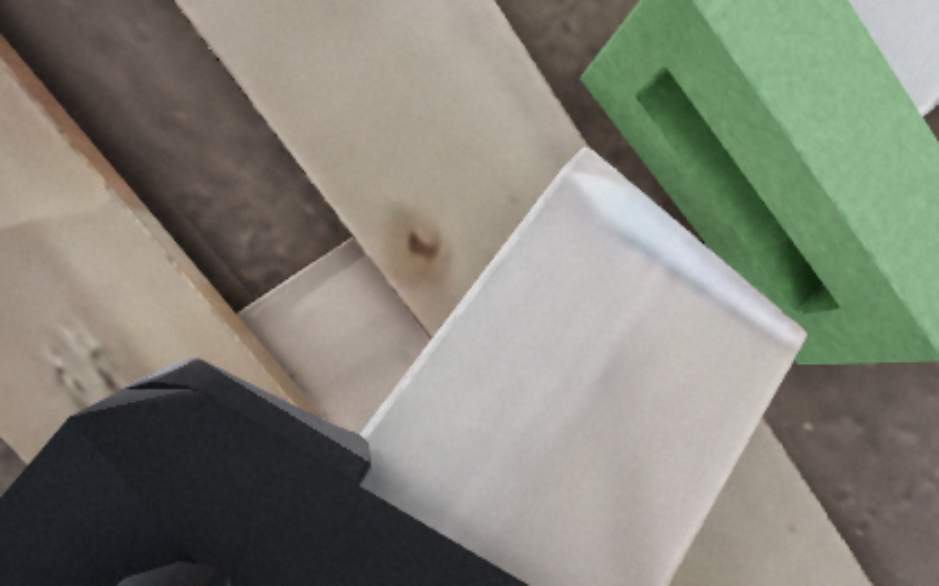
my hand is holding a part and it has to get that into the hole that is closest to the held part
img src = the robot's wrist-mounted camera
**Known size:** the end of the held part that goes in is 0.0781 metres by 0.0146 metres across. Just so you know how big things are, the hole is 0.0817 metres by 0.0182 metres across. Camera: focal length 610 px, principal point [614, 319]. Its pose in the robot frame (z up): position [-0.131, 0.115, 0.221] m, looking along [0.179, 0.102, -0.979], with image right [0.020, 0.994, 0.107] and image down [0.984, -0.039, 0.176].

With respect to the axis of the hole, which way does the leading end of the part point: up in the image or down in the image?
up
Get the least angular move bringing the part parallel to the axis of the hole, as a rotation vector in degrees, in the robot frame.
[2, -4, -12]
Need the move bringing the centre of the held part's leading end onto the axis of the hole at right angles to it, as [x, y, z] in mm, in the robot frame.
[0.2, -0.9, -2.0]
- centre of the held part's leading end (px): [693, 248]
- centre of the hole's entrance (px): [737, 201]
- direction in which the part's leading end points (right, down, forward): [0.53, -0.80, 0.29]
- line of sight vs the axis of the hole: 54°
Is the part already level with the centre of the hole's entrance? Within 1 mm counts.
no
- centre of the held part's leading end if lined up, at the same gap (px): [688, 249]
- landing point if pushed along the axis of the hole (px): [743, 200]
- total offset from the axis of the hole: 2.2 mm
